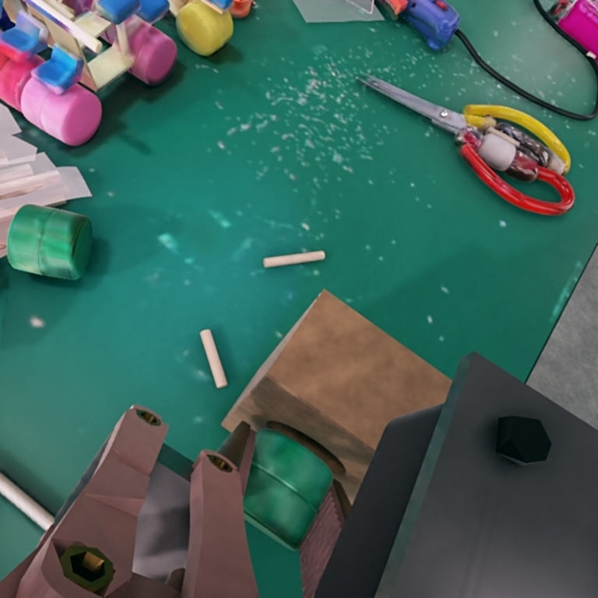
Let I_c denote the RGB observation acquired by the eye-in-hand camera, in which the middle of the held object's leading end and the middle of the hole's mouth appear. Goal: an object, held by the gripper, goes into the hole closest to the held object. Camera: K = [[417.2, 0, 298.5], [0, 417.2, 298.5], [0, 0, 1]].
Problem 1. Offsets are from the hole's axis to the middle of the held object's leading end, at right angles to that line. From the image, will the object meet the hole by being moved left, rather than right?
No
